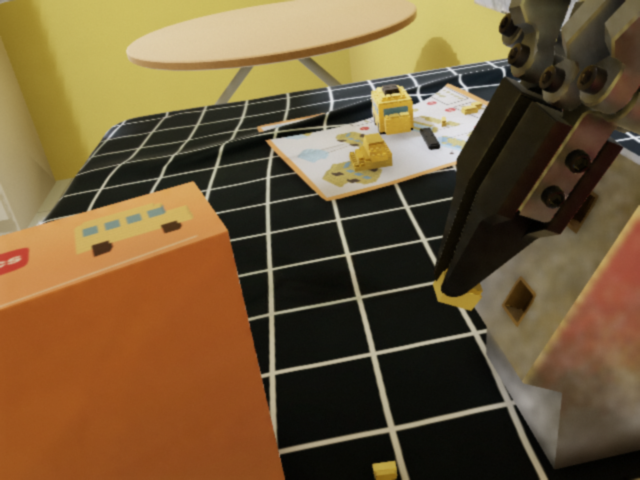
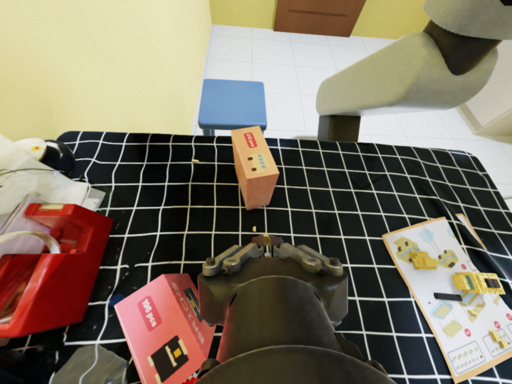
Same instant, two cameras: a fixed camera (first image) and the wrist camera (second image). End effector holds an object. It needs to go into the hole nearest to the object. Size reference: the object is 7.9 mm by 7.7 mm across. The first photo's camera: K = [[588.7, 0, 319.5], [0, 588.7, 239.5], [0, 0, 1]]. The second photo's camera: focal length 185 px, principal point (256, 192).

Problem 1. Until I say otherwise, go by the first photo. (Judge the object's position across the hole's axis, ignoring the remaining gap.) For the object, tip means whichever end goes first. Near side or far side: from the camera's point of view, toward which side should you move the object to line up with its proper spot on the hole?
Far side

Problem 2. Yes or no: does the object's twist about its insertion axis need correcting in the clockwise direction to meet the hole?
No

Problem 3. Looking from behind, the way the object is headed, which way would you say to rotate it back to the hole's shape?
Counterclockwise.

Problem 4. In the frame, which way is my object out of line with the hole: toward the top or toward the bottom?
bottom
